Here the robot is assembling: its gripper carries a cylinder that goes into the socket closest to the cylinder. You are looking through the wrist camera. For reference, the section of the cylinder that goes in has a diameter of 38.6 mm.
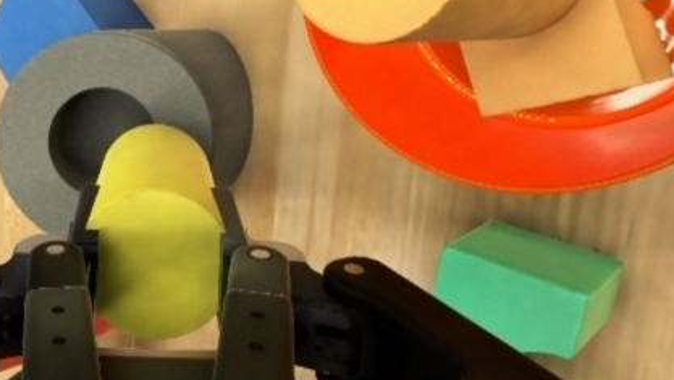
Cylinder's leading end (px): [155, 177]
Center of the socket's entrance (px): [103, 142]
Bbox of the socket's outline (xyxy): [48, 87, 158, 197]
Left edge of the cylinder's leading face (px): [100, 177]
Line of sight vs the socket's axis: 11 deg

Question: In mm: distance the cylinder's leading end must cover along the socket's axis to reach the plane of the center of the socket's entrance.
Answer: Hard to tell when looking along the axis: about 0 to 12 mm. A side view would settle it.
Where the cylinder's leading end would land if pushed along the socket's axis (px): [155, 174]

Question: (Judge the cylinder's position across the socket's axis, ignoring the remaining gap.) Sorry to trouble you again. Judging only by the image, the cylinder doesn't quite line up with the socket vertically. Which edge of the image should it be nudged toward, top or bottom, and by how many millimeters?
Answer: Top, 11 mm

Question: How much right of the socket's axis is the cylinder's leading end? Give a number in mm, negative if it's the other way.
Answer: 19

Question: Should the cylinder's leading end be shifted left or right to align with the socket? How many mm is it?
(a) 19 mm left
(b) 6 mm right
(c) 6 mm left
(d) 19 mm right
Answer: a

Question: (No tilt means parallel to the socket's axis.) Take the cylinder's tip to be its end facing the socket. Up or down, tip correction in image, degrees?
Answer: Down 3°

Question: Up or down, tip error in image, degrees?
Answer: Up 3°
